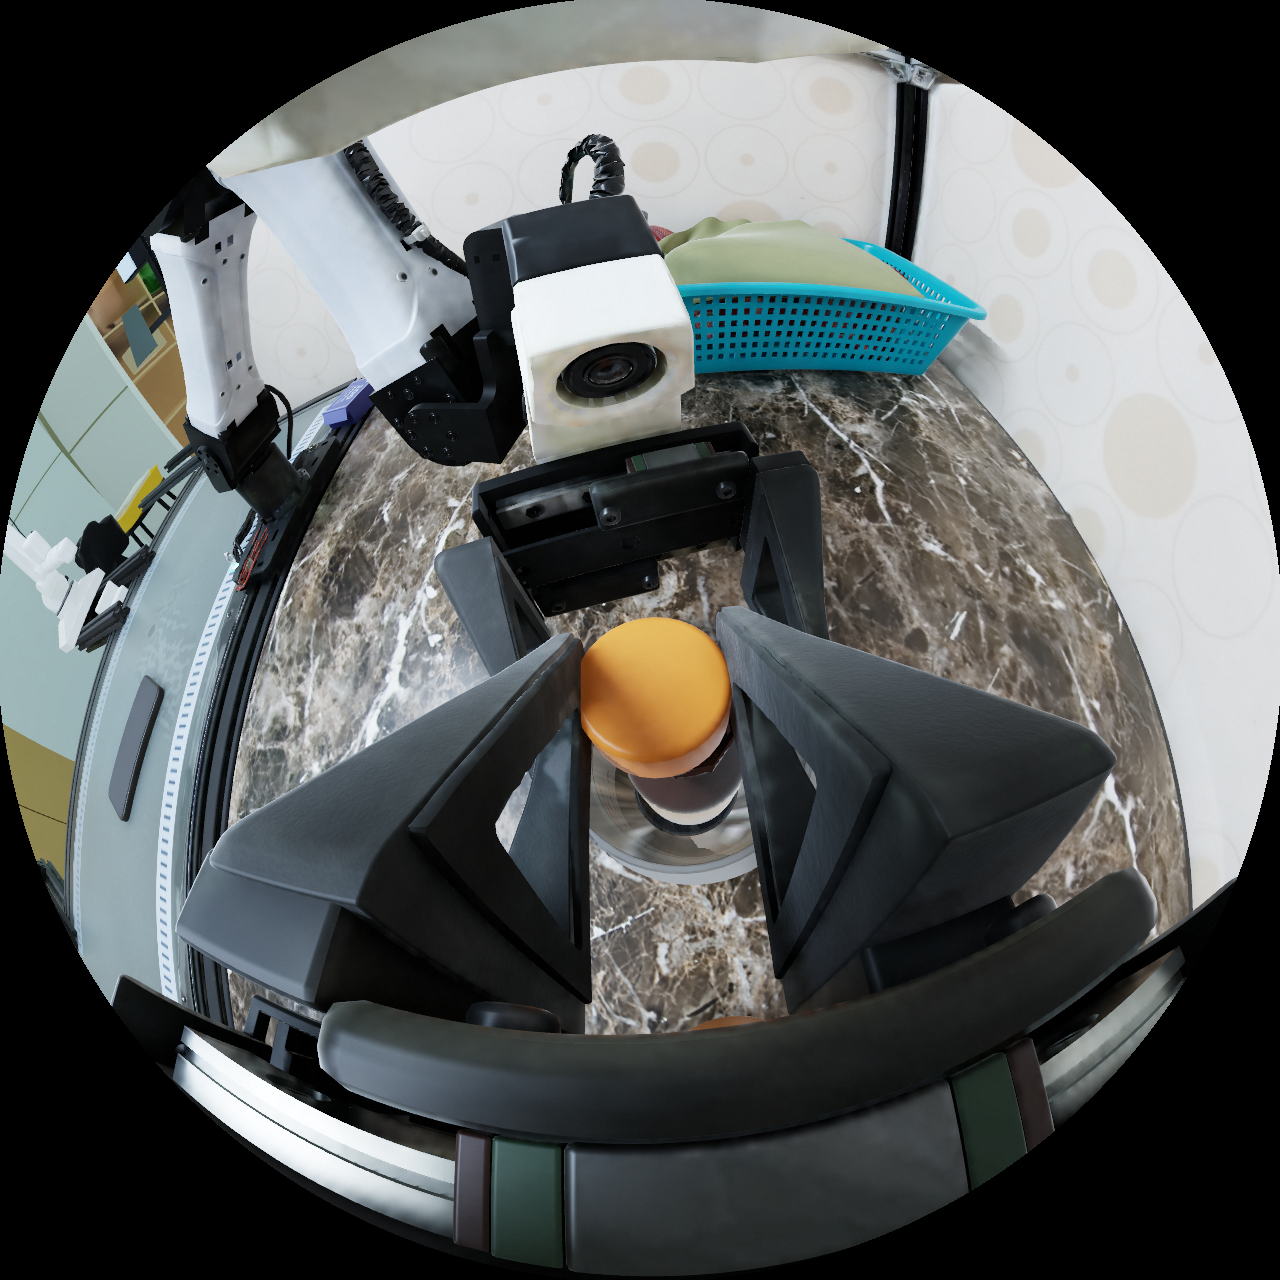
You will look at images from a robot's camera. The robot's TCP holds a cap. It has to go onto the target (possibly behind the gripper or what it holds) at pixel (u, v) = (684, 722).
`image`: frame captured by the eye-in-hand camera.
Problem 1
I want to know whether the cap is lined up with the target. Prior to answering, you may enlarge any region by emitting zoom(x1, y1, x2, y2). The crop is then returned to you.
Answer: zoom(510, 580, 760, 830)
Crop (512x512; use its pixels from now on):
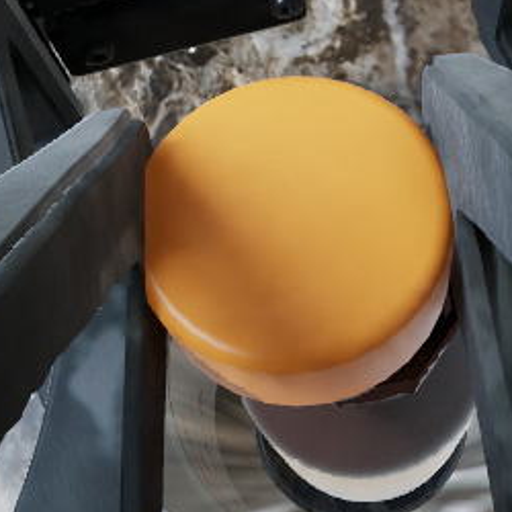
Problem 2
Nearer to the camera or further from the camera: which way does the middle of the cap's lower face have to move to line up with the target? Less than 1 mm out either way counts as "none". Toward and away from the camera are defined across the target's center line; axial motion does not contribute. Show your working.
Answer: Bottom at [301, 262], target at [357, 291]
Gap along the axis ≈ 16.5 mm
Pushed straight on, it lands at [311, 303]
Its miss has a component of 5.4 px nearer to the camera
Scale that way ≈ 7.41 px/mm
Offset = 5.4 / 7.41 = 0.7 mm
Answer: none
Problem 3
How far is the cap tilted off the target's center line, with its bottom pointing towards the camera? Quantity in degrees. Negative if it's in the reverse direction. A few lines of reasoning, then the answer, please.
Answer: If it were straight, the cap would be seen about 20° from end-on
It's seen about 24° from end-on
Its tail end leans 24 - 20 = 4° further from the camera, so its bottom points nearer to the camera
Answer: 4
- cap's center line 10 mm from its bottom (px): [291, 224]
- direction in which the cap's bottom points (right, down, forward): [0.14, 0.52, 0.84]
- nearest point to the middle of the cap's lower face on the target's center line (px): [354, 247]
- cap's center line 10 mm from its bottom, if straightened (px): [293, 230]
